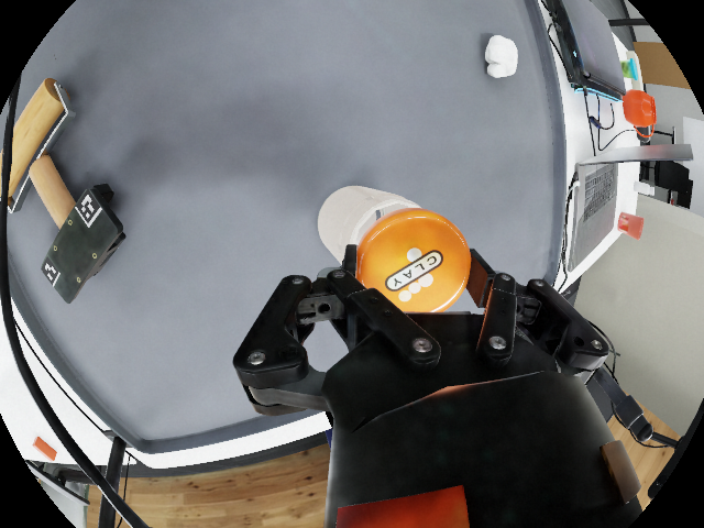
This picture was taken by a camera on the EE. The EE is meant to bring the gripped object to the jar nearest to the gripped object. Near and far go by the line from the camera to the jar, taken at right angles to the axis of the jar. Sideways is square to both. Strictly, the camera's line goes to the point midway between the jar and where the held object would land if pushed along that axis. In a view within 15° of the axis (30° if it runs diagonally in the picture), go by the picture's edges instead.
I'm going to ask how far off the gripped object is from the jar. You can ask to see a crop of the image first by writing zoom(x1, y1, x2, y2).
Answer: zoom(330, 150, 510, 330)
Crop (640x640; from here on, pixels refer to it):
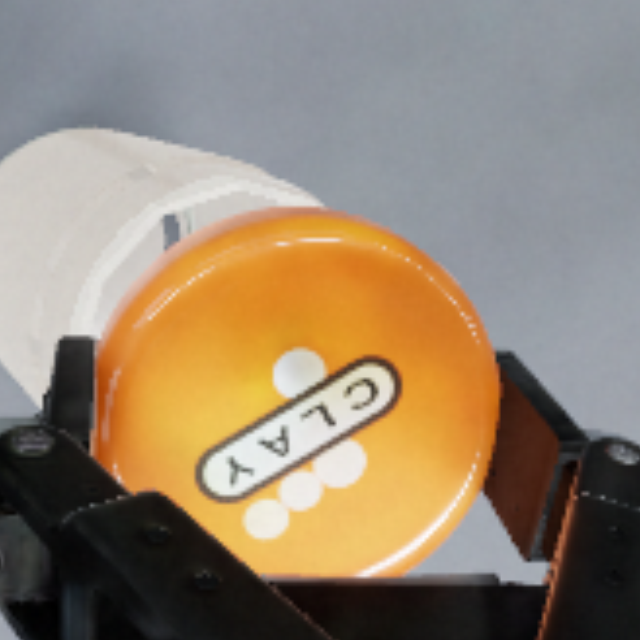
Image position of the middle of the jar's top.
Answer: (231, 348)
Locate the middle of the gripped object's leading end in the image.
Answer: (290, 406)
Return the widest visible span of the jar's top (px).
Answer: 331
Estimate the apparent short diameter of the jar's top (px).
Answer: 273
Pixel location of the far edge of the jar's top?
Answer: (335, 417)
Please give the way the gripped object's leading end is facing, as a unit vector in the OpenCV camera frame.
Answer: [0.04, -0.36, 0.93]
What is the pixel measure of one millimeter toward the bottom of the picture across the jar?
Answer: 5.2
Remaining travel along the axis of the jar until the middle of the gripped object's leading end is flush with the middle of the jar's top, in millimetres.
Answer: 18.9 mm
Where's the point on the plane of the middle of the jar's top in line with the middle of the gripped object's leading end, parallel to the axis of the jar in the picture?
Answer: (239, 371)
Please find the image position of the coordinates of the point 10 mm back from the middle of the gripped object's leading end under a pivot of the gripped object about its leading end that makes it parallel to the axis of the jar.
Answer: (320, 426)
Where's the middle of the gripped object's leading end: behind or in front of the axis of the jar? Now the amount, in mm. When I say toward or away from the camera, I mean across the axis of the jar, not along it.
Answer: 4.4 mm behind
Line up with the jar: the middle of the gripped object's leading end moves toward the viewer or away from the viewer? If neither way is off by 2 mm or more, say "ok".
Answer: toward
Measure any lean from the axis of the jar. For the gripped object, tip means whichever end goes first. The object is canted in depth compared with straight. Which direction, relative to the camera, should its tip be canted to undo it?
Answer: Toward the camera
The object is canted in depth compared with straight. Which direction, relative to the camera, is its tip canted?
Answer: Away from the camera
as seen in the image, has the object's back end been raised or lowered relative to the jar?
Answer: it's been lowered.
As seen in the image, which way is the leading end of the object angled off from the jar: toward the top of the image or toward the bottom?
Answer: top
